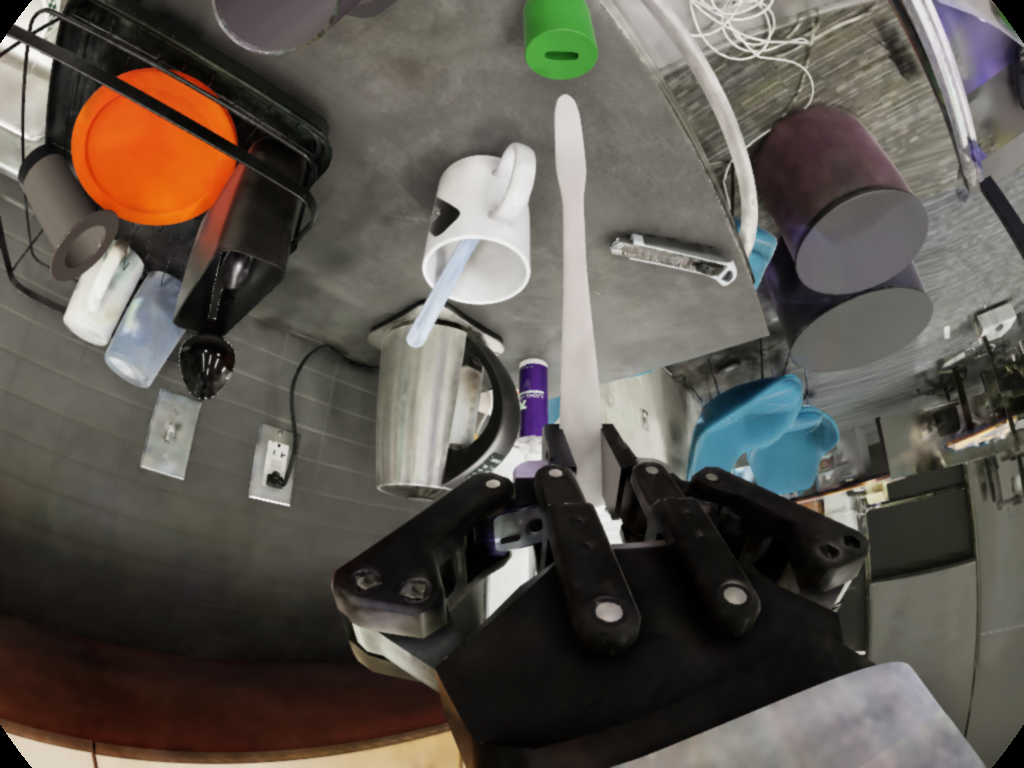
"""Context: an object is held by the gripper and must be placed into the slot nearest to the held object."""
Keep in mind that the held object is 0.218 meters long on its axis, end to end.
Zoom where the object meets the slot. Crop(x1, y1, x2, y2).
crop(460, 10, 620, 170)
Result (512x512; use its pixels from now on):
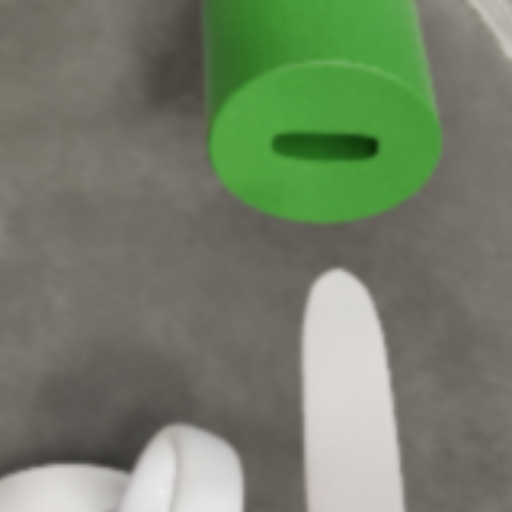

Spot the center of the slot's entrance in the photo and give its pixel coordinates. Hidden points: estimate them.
[325, 147]

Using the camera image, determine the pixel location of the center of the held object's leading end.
[337, 273]

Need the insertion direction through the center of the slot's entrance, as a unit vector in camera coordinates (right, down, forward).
[0.00, -1.00, 0.09]

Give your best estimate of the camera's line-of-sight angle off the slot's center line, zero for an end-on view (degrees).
41 degrees

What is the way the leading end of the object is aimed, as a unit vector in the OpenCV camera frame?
[0.02, -0.97, 0.24]

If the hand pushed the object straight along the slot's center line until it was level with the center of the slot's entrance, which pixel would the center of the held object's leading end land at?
[326, 162]

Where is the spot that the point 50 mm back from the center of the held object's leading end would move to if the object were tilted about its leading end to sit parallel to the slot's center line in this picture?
[356, 485]

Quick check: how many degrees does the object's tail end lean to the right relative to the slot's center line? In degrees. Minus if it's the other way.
0

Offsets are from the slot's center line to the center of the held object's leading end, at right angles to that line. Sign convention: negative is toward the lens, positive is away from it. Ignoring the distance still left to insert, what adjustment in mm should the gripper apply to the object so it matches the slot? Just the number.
-4

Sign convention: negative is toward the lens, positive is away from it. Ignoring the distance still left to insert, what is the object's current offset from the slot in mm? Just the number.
4

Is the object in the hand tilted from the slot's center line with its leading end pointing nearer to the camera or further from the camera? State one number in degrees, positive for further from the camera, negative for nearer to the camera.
9
